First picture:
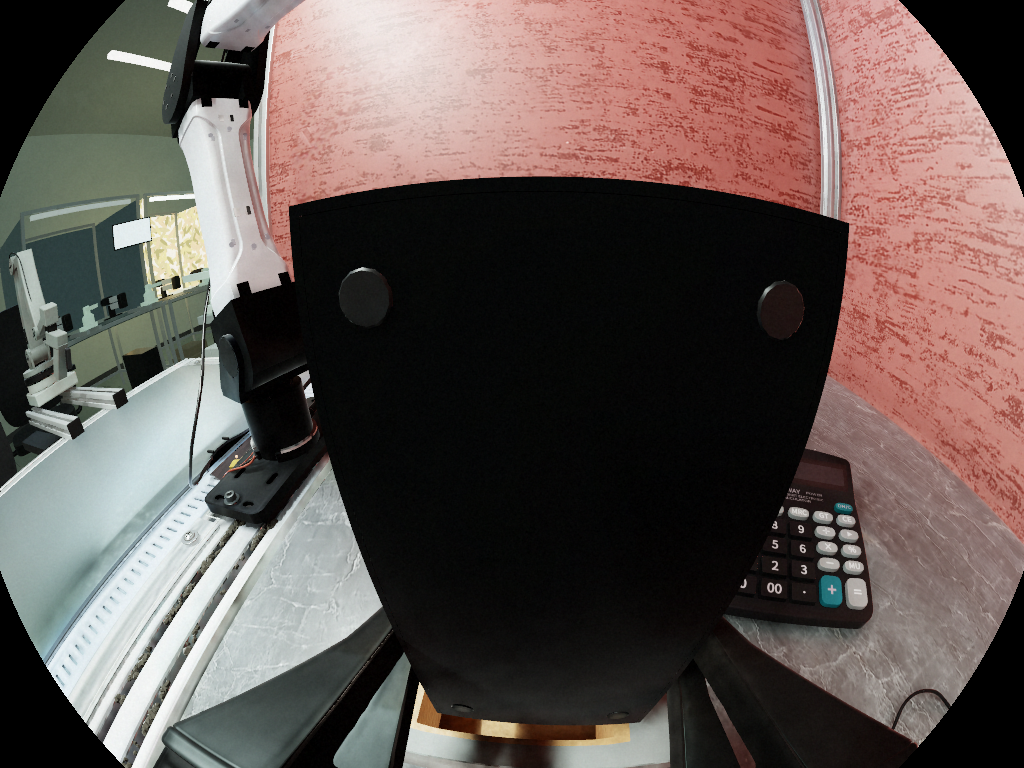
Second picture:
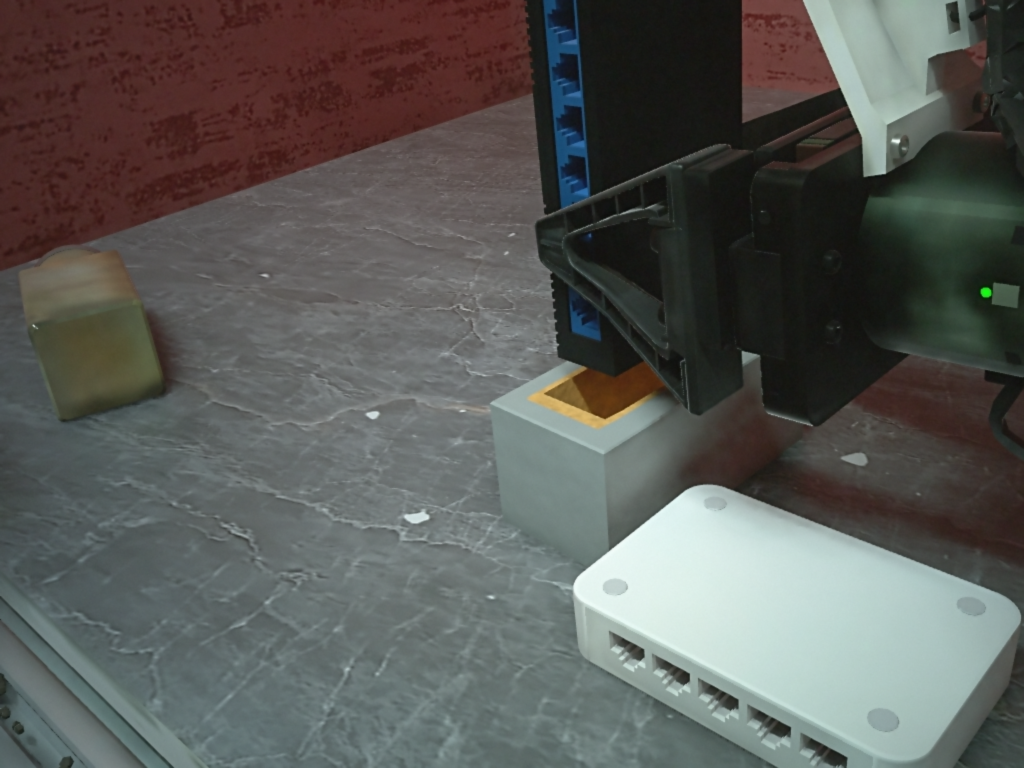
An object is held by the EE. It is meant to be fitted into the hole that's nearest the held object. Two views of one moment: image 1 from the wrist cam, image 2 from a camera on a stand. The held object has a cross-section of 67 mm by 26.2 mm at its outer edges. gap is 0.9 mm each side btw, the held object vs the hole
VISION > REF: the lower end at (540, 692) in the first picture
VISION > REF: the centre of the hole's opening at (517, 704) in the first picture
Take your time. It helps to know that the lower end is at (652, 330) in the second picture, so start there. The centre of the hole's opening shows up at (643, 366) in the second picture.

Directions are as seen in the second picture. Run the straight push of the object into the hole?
No. Shift the object 3 mm left and 8 mm toward the camera. Then push it straight in.
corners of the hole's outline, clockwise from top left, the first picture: (432, 661), (610, 673), (613, 738), (415, 723)
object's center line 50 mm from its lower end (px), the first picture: (549, 624)
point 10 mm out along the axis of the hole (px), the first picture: (517, 696)
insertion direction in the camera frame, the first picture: [0.01, 0.91, 0.40]
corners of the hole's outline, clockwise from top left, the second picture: (542, 393), (674, 320), (738, 340), (606, 420)
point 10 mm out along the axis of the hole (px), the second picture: (642, 339)
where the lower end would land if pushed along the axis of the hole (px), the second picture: (653, 355)
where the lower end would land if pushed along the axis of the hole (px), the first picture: (539, 700)
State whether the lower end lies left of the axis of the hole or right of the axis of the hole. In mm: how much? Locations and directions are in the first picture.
right, 8 mm
